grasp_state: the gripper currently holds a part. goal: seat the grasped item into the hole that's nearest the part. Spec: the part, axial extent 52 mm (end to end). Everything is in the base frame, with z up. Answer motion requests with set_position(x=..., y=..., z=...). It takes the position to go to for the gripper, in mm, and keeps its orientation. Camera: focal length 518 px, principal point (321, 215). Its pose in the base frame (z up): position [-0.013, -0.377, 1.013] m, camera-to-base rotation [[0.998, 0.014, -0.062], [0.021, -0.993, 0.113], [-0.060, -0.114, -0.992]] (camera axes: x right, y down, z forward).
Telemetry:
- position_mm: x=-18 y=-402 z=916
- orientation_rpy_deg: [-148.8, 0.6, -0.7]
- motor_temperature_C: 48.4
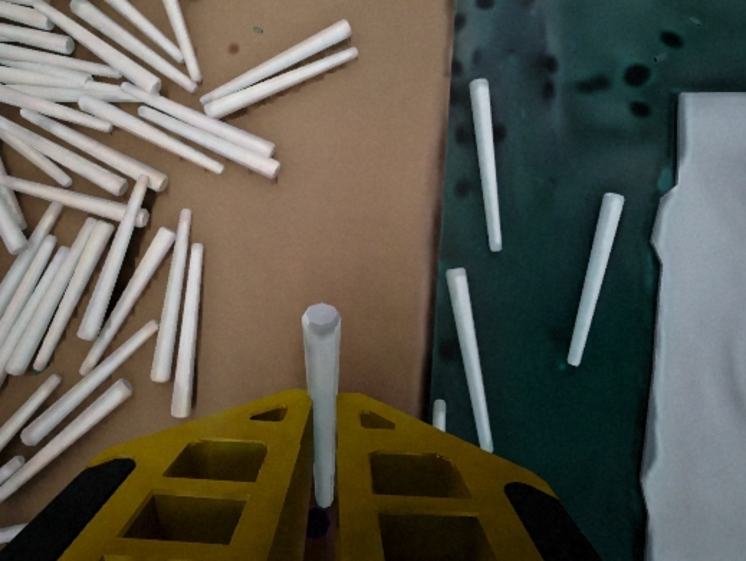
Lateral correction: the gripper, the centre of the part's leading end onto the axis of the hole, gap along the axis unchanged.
set_position(x=-20, y=-404, z=919)

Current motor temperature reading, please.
48.4 C
